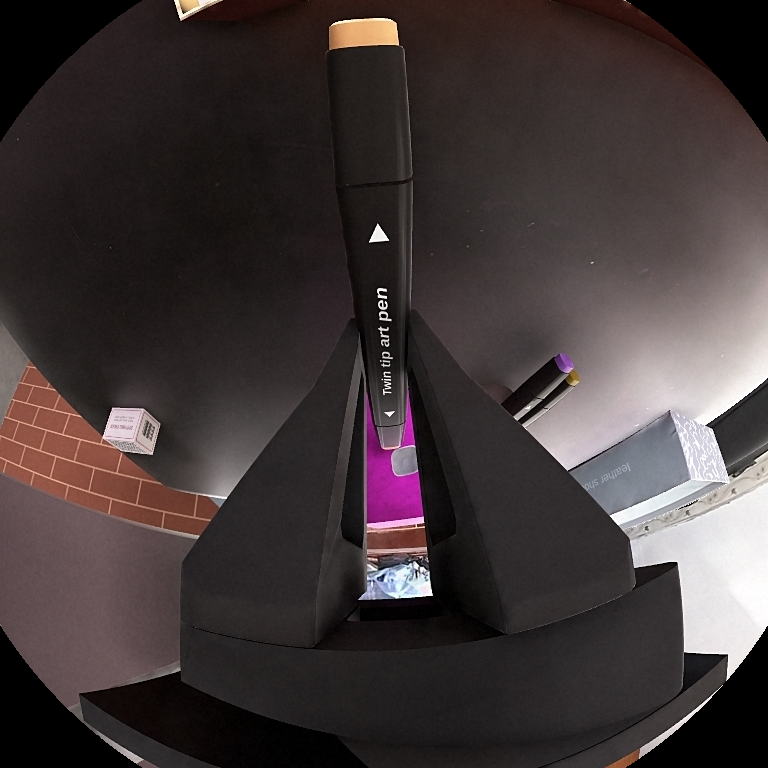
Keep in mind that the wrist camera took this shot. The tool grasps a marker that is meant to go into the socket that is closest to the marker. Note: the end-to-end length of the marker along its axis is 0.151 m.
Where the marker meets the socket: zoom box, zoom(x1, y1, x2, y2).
zoom(310, 330, 480, 500)
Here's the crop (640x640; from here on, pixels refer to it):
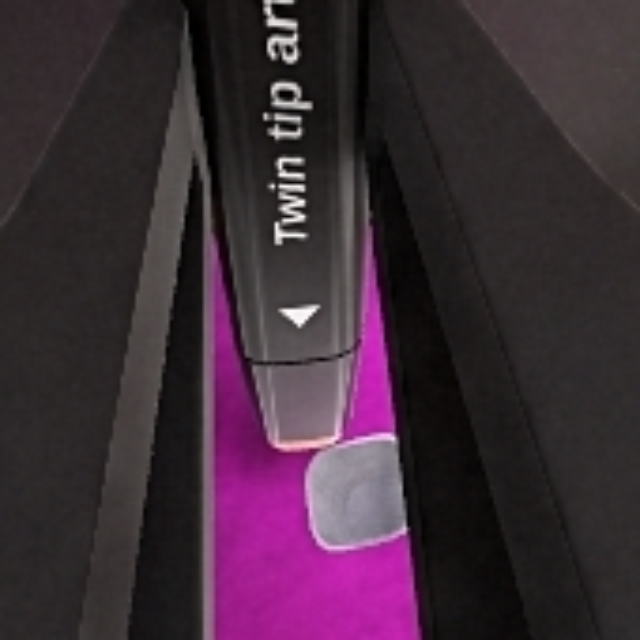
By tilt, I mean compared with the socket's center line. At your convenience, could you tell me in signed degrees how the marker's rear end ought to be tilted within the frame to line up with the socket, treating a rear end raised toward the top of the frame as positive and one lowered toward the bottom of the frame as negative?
-2°
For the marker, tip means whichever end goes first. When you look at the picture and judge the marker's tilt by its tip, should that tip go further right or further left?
The tip should go further right.
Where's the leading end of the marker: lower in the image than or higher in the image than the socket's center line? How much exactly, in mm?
0 mm
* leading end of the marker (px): [302, 413]
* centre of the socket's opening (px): [360, 492]
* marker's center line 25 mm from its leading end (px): [296, 324]
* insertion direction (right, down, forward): [0.40, 0.48, 0.78]
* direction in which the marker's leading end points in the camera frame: [0.04, 0.55, 0.83]
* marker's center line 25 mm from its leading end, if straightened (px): [216, 338]
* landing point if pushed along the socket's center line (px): [387, 486]
